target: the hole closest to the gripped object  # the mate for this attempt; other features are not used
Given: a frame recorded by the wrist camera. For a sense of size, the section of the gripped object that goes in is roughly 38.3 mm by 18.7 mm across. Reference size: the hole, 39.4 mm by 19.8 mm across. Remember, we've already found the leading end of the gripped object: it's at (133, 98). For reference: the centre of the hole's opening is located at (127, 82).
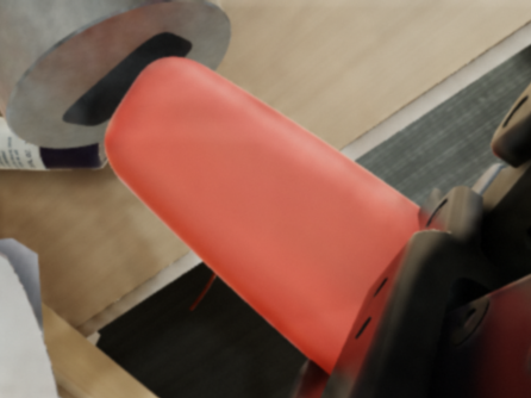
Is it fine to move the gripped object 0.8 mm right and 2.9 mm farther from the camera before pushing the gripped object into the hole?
Not yet. Swing the gripped object's tail end 20° left and 9° farther from the camera, pivoting on its leading end. Roll it 6° counterclockwise, as seen from its tail end. Then make that move, and push it straight in.

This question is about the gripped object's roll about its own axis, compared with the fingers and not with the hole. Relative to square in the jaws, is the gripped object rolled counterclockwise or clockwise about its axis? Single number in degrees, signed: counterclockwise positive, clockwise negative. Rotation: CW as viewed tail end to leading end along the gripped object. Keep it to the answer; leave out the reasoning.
-5

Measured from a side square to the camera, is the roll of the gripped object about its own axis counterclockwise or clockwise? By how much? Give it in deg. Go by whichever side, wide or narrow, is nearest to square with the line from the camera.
counterclockwise, 9°
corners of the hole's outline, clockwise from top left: (52, 120), (159, 28), (200, 45), (100, 127)
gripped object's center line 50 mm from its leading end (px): (277, 212)
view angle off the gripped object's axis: 58°
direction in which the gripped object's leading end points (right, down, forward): [-0.76, -0.60, 0.23]
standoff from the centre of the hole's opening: 6.1 mm
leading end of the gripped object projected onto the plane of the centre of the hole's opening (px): (122, 79)
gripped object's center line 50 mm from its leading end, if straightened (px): (226, 263)
